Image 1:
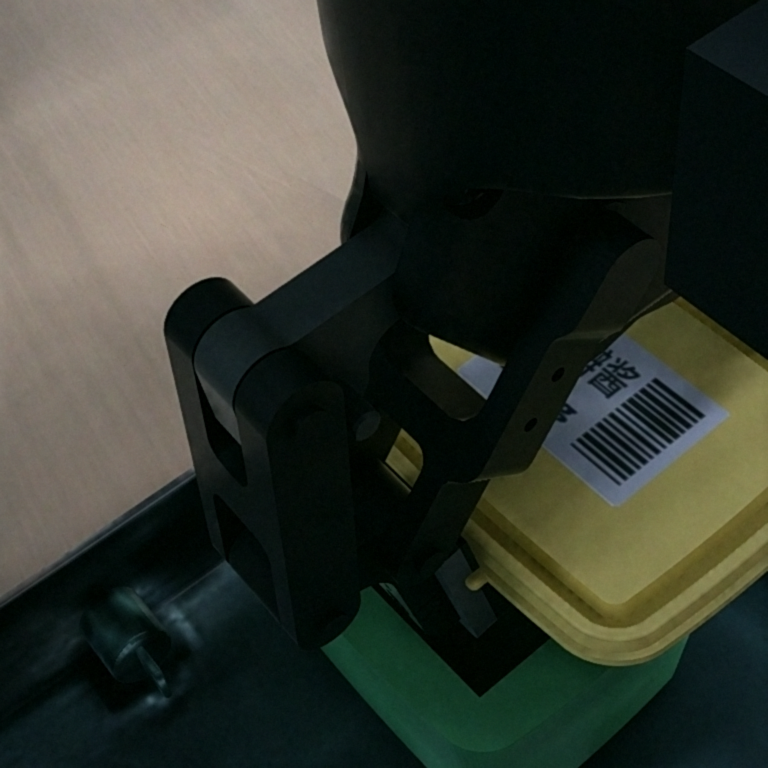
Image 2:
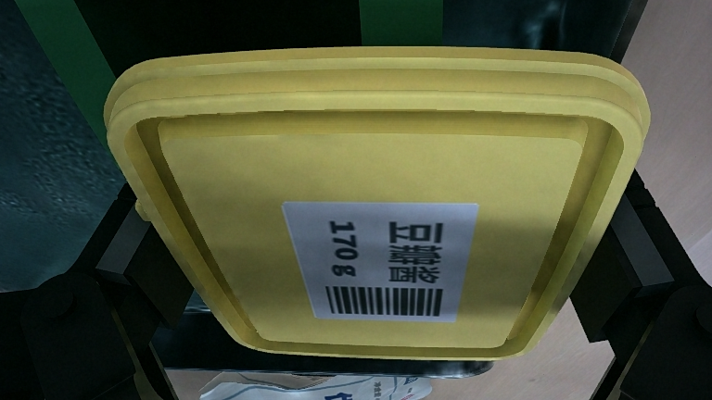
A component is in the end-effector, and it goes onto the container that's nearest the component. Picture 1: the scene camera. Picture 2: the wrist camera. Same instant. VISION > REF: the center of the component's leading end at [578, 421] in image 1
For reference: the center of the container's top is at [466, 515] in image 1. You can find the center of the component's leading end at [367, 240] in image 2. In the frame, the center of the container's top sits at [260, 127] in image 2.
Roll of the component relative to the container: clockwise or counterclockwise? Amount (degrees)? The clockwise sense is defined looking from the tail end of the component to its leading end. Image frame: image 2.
counterclockwise, 1°
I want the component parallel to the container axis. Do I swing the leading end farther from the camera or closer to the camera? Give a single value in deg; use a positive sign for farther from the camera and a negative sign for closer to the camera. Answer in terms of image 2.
1
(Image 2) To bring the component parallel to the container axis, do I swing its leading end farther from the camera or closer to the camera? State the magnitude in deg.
farther, 1°
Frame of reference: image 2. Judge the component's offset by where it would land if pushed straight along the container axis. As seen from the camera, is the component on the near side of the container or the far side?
far
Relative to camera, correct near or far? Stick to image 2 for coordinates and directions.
Near
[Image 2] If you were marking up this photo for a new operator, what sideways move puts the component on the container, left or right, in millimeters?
Left, 22.6 mm
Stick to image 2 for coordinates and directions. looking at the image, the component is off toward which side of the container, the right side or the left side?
the right side
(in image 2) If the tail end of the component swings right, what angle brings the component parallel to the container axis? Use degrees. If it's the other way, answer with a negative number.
0
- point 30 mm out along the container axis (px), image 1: [456, 424]
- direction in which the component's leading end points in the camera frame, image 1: [0.11, 0.61, 0.78]
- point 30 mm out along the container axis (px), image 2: [232, 259]
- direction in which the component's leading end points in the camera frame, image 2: [0.06, -0.81, 0.59]
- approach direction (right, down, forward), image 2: [0.05, -0.80, 0.60]
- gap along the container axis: 20.2 mm
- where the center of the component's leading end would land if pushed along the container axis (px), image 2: [371, 157]
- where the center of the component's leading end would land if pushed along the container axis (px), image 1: [577, 482]
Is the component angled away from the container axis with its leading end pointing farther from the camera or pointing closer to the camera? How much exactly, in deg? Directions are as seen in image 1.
farther, 1°
